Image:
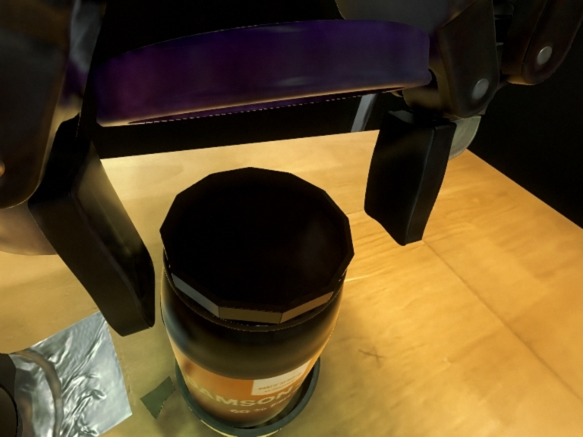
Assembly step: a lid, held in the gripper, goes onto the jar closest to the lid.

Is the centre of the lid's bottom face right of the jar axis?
no

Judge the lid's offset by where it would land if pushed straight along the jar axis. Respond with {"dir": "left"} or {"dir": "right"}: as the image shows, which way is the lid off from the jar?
{"dir": "left"}

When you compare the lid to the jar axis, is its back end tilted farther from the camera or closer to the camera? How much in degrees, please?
farther, 25 deg

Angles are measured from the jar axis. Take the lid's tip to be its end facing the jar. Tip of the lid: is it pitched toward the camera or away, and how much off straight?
Toward, 25°

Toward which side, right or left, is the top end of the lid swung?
left

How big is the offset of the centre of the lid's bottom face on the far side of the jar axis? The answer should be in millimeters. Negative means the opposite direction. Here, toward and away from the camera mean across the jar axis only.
1.5

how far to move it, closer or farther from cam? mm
closer, 1.5 mm

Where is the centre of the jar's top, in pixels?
(262, 223)

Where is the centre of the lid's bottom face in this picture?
(268, 106)

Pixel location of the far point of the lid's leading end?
(281, 106)

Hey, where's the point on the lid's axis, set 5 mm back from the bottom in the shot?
(264, 82)

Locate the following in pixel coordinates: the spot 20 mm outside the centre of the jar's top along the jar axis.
(268, 173)

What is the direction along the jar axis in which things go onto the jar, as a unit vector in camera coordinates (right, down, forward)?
[-0.16, 0.69, 0.70]

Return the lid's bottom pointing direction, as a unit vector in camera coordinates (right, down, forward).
[0.12, 0.93, 0.36]

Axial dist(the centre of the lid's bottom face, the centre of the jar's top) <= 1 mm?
no

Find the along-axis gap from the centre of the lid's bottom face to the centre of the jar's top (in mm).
37.5 mm

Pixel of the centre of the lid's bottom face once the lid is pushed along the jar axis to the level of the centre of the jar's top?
(256, 219)

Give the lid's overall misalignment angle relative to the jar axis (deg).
29 deg

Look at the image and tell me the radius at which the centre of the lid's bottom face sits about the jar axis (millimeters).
2.5 mm
